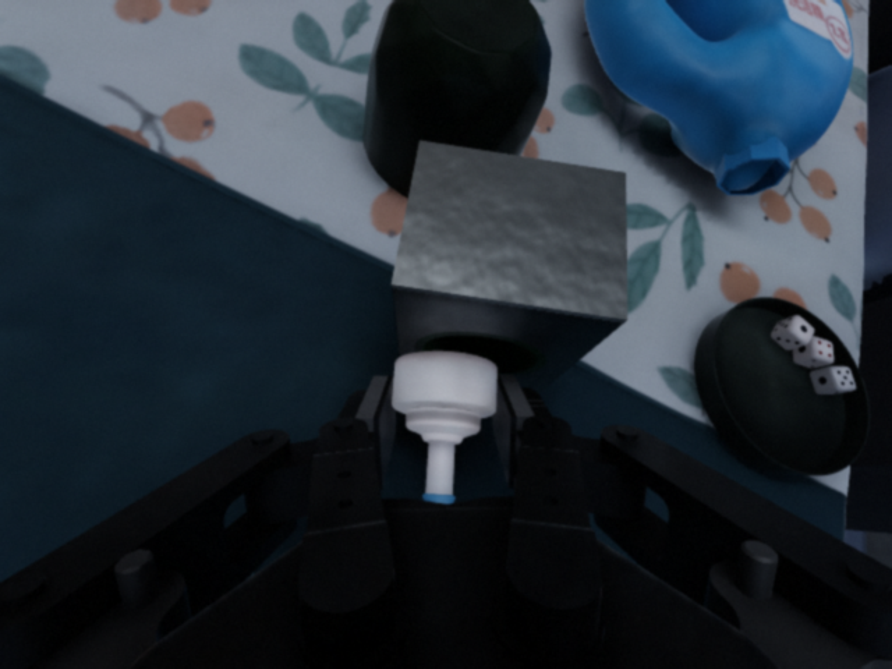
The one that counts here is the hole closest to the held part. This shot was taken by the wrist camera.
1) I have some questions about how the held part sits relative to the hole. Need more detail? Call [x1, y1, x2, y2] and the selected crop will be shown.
[310, 220, 640, 550]
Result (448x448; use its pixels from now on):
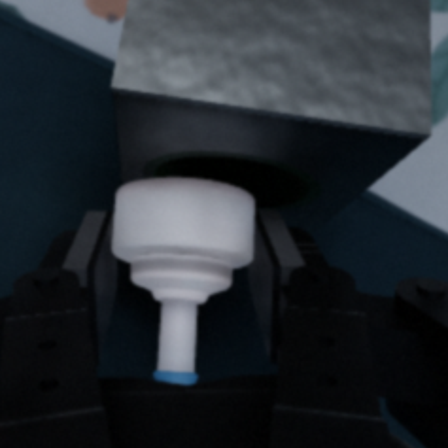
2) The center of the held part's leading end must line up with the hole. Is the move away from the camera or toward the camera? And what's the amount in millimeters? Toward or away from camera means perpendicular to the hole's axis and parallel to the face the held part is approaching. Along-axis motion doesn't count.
toward, 9.1 mm
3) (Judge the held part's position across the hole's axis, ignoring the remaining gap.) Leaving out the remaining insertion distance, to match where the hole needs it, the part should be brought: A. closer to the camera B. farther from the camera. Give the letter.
A
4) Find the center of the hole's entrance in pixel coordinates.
(230, 184)
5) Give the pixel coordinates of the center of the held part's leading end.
(185, 198)
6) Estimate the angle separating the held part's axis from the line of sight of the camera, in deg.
74 deg
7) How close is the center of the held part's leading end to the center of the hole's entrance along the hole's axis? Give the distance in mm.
2.0 mm
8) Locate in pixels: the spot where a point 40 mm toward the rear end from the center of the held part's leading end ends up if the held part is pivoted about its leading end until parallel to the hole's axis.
(162, 363)
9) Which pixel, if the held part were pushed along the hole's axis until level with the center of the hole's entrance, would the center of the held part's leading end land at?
(186, 190)
